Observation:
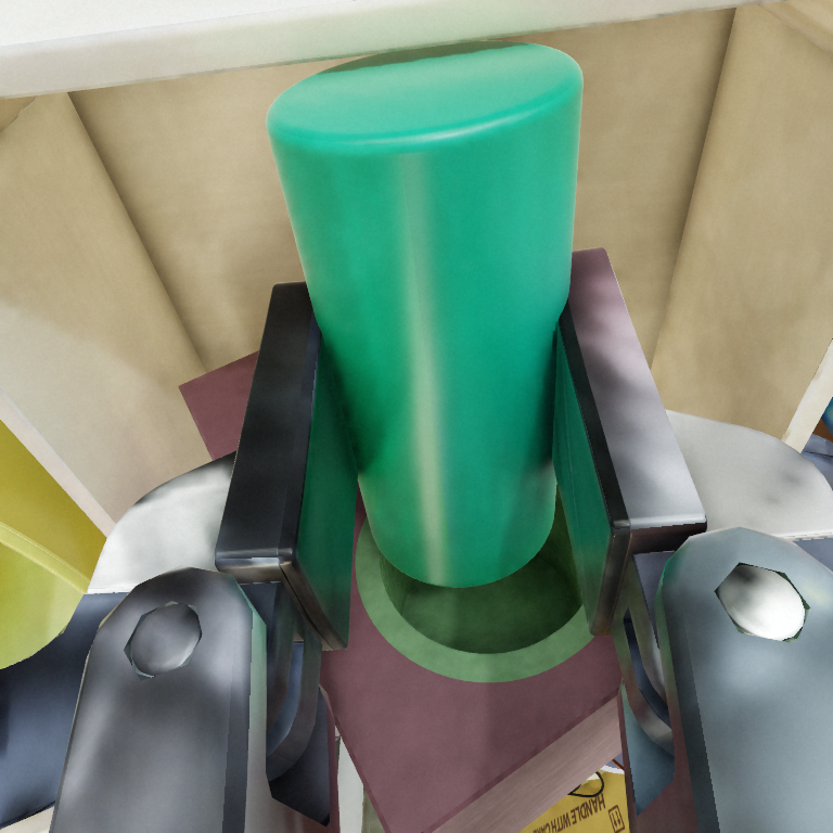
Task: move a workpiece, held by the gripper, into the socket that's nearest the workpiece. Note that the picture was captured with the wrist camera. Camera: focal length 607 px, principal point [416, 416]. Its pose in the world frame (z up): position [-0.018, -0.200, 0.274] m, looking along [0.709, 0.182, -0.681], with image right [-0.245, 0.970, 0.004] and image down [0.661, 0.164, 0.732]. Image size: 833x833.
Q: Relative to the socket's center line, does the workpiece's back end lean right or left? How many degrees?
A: 1° left
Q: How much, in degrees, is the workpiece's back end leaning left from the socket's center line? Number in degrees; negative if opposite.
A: 1
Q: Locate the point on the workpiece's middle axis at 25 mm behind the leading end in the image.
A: [445, 387]
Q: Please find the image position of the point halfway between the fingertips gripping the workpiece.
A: [444, 325]
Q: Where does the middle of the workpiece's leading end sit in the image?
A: [460, 508]
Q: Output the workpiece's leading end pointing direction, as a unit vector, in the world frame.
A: [0.93, 0.37, 0.08]
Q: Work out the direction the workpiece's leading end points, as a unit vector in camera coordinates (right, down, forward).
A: [0.13, 0.73, 0.67]
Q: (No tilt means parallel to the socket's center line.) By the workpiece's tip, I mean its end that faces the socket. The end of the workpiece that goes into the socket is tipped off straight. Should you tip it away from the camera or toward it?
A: away
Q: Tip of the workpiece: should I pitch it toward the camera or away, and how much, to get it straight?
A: Away, 4°
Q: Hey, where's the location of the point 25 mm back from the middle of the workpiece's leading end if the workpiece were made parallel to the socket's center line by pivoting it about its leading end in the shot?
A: [449, 397]
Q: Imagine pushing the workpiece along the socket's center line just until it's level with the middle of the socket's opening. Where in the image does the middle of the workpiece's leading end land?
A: [462, 526]
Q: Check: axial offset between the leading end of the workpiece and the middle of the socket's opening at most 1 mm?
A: No
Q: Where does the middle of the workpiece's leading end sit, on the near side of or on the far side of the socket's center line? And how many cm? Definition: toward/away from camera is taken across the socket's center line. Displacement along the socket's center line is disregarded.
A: 0.40 cm to the far side
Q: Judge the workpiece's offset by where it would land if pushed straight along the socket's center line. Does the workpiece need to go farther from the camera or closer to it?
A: Closer to the camera, by 4.0 mm.
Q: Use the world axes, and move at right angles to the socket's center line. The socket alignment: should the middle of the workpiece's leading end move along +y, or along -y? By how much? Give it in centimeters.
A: 0.31 cm +y
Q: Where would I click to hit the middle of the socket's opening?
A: [485, 546]
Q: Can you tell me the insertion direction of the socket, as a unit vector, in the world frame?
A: [0.94, 0.35, 0.00]
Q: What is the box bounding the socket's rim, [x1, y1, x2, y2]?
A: [379, 462, 595, 653]
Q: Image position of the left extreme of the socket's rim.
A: [378, 553]
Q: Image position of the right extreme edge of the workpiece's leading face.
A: [554, 501]
